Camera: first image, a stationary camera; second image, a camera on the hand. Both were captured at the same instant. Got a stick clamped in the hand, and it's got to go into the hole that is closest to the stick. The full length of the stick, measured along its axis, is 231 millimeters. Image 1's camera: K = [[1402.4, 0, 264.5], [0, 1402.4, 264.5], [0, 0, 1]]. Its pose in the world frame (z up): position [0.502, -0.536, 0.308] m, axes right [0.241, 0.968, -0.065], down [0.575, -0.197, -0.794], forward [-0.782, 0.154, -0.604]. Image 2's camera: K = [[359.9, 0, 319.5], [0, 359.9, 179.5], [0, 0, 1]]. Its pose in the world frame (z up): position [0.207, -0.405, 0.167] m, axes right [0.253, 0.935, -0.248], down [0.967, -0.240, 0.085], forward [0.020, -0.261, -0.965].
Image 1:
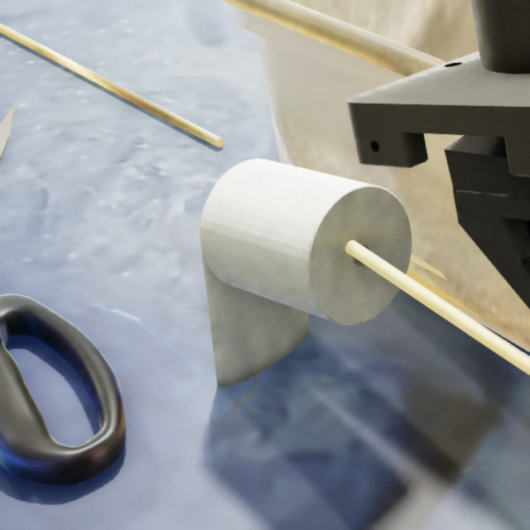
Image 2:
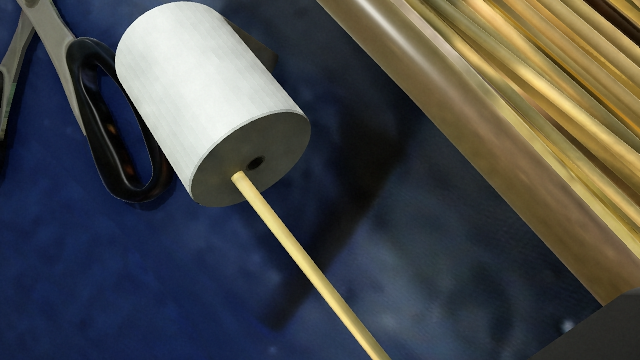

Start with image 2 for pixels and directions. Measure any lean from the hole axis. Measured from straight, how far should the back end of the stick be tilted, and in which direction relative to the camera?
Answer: 15°, toward the camera

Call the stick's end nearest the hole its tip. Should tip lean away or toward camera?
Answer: away

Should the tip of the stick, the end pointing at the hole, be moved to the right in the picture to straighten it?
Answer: Yes

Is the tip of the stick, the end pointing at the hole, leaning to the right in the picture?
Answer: No

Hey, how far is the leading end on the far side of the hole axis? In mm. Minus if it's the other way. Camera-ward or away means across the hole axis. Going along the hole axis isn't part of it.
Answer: -3.3

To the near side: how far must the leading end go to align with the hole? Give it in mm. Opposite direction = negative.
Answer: -3.3
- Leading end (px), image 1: (350,246)
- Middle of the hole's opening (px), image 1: (362,255)
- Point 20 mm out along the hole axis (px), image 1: (412,270)
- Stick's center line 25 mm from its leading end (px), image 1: (413,287)
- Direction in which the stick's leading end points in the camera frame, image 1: [-0.64, -0.45, 0.63]
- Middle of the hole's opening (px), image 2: (255,163)
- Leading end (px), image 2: (236,174)
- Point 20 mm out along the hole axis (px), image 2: (294,216)
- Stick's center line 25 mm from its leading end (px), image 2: (293,244)
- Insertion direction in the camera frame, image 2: [-0.58, -0.74, 0.34]
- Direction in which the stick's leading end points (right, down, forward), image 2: [-0.64, -0.77, 0.07]
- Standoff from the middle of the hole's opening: 1.4 mm
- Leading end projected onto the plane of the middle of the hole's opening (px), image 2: (233,171)
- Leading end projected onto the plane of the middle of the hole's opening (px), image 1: (347,245)
